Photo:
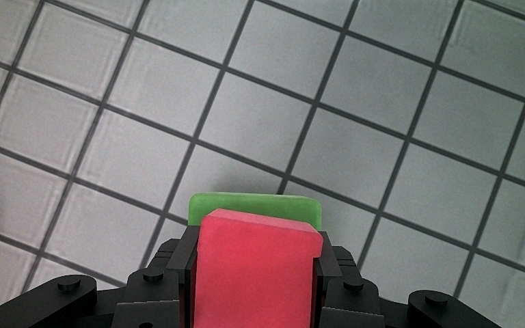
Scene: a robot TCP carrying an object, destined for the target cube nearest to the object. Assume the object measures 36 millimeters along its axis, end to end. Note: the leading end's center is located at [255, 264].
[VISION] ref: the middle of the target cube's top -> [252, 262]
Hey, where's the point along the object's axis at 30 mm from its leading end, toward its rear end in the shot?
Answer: [253, 283]
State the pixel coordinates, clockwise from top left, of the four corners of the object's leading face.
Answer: [215, 207], [311, 223], [295, 322], [198, 306]
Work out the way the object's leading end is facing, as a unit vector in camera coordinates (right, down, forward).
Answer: [0.00, 0.03, 1.00]
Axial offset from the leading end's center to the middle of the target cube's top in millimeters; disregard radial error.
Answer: Can't tell exactly when looking along the axis: roughly 0 to 12 mm. A side view would help.
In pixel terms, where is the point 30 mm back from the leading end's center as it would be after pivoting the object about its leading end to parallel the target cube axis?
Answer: [253, 281]
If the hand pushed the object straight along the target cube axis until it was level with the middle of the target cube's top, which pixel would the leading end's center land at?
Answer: [255, 263]
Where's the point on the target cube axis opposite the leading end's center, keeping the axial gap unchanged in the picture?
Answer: [252, 263]
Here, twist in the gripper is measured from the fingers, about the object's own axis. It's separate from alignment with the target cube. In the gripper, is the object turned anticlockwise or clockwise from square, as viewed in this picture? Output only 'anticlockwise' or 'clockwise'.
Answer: clockwise
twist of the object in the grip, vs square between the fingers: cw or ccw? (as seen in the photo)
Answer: cw
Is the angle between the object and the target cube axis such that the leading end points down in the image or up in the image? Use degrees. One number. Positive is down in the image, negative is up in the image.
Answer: -1
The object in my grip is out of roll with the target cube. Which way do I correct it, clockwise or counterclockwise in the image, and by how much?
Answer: Counterclockwise, by 6°.
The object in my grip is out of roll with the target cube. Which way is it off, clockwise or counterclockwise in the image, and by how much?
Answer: Clockwise, by 6°.
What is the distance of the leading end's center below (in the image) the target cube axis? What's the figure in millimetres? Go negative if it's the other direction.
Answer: 0
